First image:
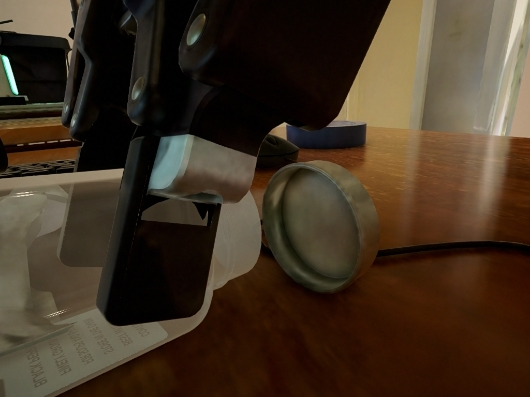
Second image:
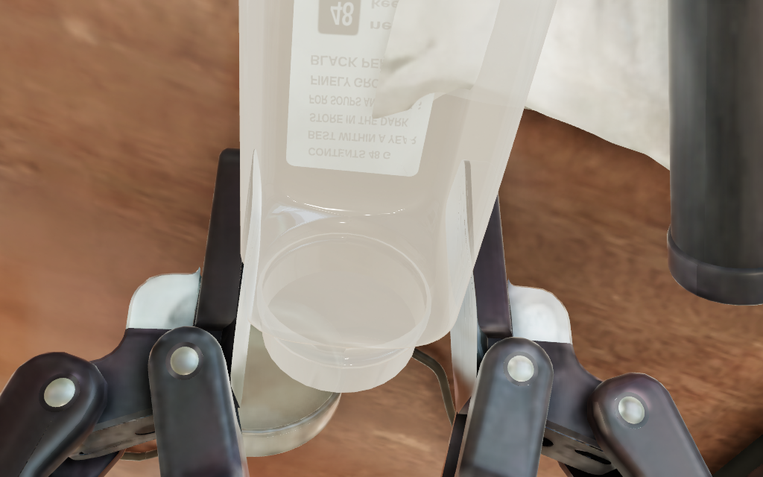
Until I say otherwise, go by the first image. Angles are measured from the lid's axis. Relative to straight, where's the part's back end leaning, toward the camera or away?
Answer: It's leaning toward the camera.
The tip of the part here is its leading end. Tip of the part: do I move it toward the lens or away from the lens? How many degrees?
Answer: Toward the lens, 2.3°
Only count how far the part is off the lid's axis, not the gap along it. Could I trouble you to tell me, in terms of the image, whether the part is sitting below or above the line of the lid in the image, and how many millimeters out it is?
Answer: Above, 11.0 mm
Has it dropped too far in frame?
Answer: No
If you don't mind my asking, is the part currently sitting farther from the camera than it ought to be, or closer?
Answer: farther
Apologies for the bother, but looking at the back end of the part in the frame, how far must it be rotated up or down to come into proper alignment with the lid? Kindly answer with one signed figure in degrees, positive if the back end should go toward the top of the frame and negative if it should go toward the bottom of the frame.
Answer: -3.4°
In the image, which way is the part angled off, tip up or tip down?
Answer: Tip down
